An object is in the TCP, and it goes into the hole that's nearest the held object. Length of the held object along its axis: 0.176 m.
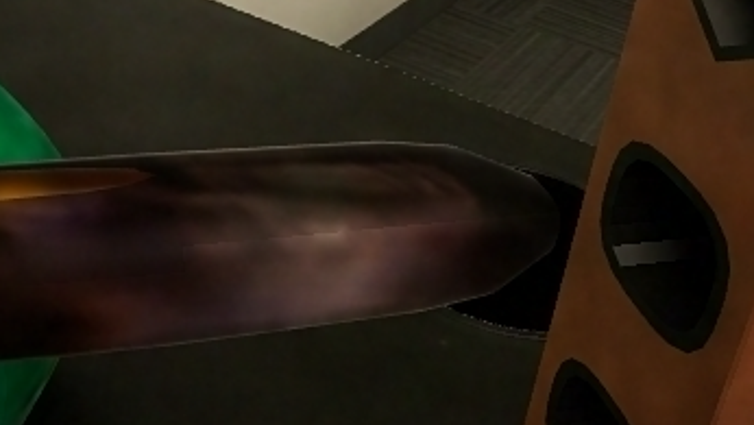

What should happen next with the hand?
Tilt the object's rear end 4 deg away from the camera, pivoting on its leading end. Shift the object 5.3 mm down in the image and 1.6 mm towards the camera. Then slide it straight in.
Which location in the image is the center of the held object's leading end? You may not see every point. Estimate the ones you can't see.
[537, 213]
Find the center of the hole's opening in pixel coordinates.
[659, 244]
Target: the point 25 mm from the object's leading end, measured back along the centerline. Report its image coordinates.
[348, 225]
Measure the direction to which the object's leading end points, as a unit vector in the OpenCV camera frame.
[0.86, -0.04, 0.51]
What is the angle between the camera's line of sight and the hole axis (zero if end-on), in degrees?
57
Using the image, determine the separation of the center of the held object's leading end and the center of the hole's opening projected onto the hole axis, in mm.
16.3
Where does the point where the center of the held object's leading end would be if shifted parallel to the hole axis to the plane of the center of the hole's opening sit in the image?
[648, 203]
